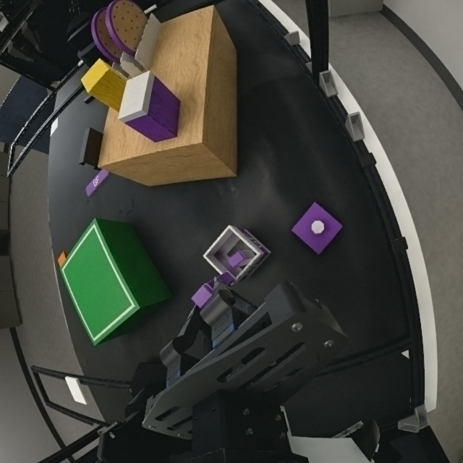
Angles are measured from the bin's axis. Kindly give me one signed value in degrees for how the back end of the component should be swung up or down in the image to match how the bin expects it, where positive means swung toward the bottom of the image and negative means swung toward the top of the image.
-5.6°
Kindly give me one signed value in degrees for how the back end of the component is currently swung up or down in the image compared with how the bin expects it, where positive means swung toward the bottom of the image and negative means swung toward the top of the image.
+5.6°
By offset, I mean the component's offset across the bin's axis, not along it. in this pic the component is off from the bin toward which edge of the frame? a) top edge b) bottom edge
b
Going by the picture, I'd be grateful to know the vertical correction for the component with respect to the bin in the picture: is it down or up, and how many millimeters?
Up, 26.4 mm
